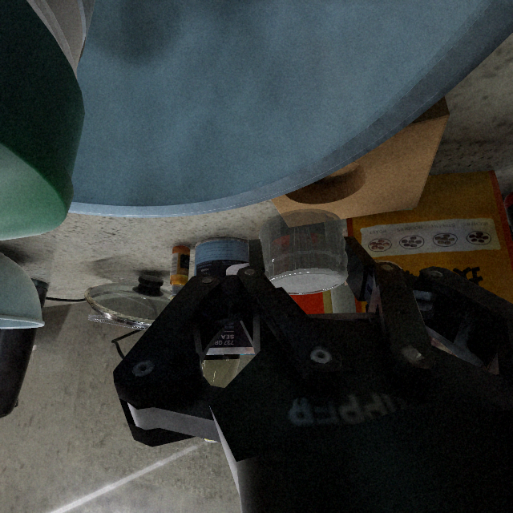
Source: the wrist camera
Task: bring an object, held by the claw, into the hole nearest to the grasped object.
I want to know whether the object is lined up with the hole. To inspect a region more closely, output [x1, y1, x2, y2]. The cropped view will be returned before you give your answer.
[140, 70, 410, 340]
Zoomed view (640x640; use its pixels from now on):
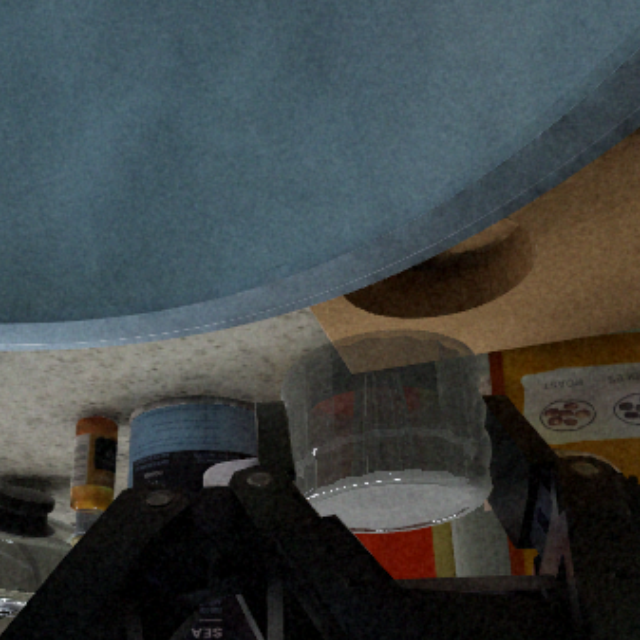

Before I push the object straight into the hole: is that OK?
Not yet. Tilt the object's rear end 4° farther from the camera, pivoting on its leading end. Move the object 16.7 mm right. Then guide it straight in.

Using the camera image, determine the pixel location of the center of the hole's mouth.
(434, 272)

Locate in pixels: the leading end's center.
(378, 380)

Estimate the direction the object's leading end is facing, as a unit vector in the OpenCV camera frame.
[-0.03, -0.92, 0.39]

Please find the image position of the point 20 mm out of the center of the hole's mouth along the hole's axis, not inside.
(441, 340)

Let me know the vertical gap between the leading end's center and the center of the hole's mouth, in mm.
29.4 mm

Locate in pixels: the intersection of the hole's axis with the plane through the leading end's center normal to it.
(444, 373)

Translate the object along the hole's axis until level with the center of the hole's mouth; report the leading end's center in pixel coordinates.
(371, 280)
